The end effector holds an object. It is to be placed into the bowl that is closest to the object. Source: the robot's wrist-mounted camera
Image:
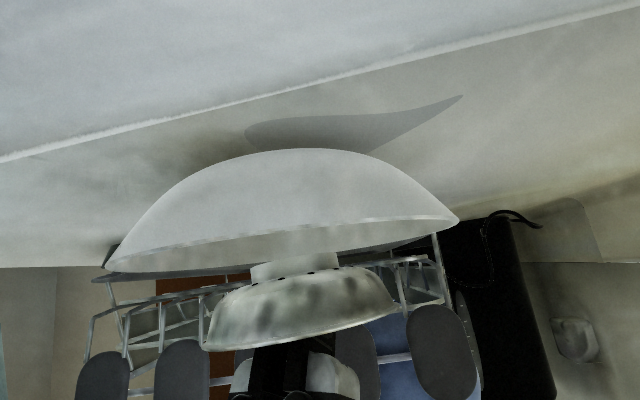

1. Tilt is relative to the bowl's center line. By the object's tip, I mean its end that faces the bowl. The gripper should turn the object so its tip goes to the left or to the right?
So the tip goes to the right.

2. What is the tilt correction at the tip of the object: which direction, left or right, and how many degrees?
Right, 2.0°

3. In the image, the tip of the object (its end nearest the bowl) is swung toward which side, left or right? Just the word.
left

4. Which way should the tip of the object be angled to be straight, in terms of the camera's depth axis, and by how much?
Toward the camera, 3.6°
